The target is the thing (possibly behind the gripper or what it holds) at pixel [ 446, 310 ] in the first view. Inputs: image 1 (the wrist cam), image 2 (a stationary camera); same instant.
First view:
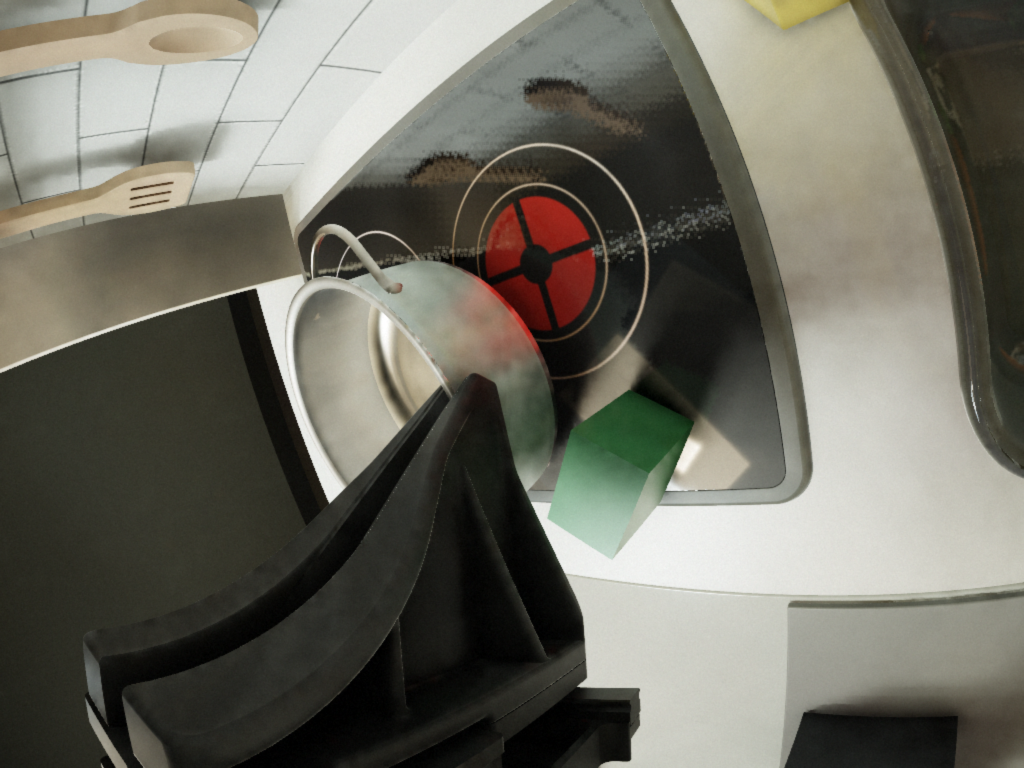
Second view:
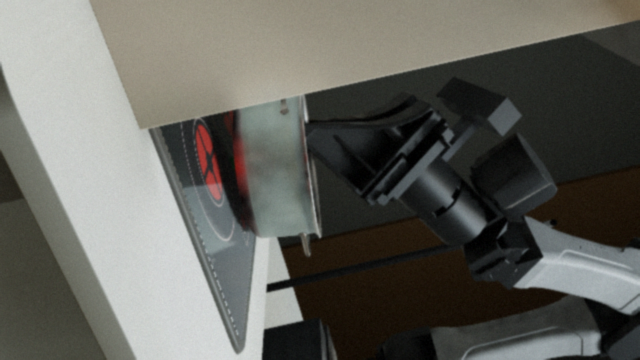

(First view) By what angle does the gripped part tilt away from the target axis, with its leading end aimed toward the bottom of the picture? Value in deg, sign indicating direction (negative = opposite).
-6.6
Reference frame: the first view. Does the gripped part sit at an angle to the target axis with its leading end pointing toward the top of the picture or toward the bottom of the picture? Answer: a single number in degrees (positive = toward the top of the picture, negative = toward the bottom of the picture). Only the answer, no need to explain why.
6.6
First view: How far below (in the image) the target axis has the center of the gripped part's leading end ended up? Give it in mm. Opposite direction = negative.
31.6
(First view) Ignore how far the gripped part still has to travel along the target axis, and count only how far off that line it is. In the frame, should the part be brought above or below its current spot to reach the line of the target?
Above
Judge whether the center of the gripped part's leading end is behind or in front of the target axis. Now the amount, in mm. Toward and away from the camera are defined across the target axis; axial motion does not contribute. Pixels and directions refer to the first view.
4.8 mm in front
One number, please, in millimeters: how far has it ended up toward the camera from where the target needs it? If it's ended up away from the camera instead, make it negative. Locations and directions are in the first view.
+4.8 mm
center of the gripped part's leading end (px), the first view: [460, 379]
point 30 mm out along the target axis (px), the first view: [394, 323]
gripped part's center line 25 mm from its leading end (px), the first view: [418, 403]
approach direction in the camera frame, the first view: [0.63, -0.30, 0.71]
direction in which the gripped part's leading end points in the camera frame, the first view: [0.60, -0.40, 0.69]
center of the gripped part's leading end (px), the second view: [244, 168]
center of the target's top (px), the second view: [220, 137]
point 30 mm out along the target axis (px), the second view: [258, 127]
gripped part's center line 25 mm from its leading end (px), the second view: [276, 164]
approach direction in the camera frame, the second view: [-0.97, 0.23, 0.07]
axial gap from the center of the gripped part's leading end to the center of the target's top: 9.0 mm
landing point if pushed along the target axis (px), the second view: [233, 171]
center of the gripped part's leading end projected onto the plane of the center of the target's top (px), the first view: [474, 373]
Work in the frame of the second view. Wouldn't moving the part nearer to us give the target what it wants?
Yes
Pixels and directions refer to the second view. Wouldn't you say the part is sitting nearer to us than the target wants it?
No
